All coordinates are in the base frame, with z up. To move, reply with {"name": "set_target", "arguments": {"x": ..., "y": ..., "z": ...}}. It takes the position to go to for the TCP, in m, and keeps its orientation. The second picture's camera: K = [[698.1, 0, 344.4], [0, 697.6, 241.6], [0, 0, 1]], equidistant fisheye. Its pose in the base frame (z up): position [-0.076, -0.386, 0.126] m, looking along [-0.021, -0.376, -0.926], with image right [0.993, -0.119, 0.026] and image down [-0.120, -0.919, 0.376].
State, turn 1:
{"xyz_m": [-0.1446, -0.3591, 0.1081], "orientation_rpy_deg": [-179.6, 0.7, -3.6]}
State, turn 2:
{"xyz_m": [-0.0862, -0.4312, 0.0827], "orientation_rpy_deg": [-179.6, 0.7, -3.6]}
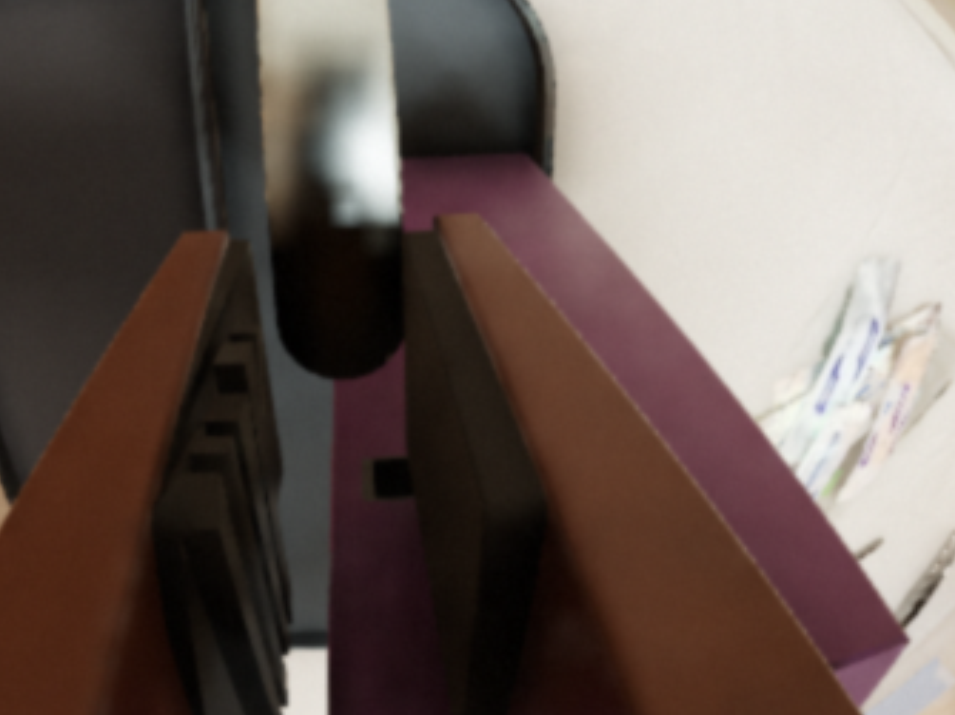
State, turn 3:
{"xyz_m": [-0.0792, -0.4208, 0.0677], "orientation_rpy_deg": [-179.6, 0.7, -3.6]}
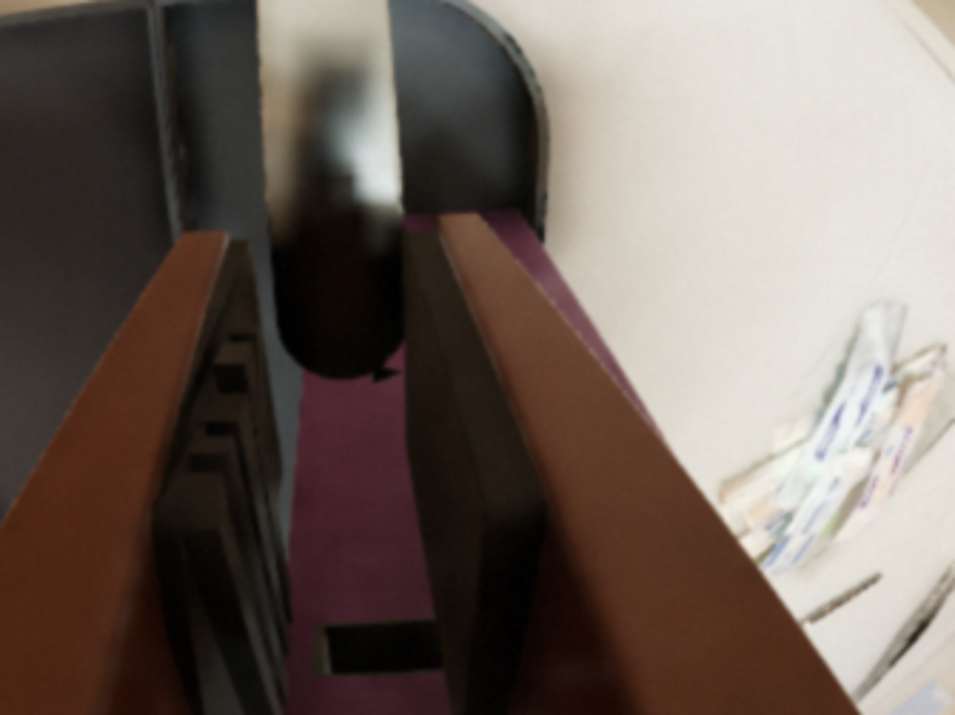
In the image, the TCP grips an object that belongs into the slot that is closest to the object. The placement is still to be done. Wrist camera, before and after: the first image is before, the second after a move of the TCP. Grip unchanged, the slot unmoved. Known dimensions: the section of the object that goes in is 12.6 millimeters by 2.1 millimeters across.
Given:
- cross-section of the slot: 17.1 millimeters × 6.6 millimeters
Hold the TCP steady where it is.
{"name": "set_target", "arguments": {"x": -0.0792, "y": -0.4208, "z": 0.0677}}
